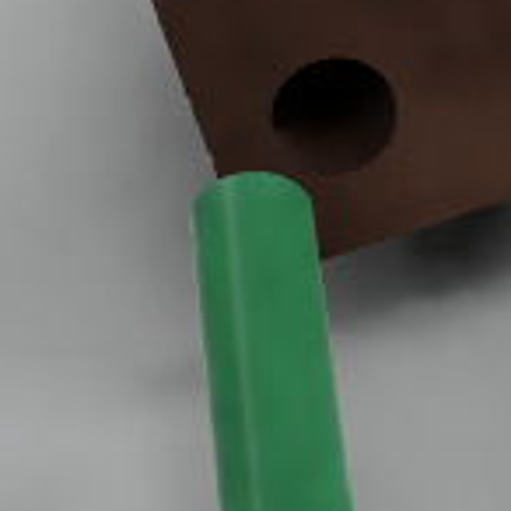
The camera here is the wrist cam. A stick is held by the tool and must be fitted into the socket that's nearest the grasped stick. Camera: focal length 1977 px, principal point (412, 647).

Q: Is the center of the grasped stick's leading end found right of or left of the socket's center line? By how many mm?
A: 7.0 mm left

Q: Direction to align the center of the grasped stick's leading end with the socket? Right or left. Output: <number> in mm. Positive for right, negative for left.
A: 7.0

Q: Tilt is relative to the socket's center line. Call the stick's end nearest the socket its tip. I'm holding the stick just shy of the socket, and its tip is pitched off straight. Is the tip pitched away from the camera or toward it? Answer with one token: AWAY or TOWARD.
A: TOWARD

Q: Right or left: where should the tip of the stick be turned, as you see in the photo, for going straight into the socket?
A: left

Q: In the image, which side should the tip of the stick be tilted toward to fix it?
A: Left

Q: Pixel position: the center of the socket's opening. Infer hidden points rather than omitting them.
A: (334, 117)

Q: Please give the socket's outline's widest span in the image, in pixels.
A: 127

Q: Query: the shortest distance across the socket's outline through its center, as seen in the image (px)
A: 115

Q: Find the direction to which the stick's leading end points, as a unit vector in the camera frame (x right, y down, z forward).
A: [-0.13, -0.85, 0.51]

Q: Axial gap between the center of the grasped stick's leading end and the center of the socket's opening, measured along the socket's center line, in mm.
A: 12.3 mm

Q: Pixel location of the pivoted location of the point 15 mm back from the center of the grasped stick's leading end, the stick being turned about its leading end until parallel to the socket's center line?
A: (277, 339)

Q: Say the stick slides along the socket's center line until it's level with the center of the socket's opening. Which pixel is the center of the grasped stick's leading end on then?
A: (232, 131)
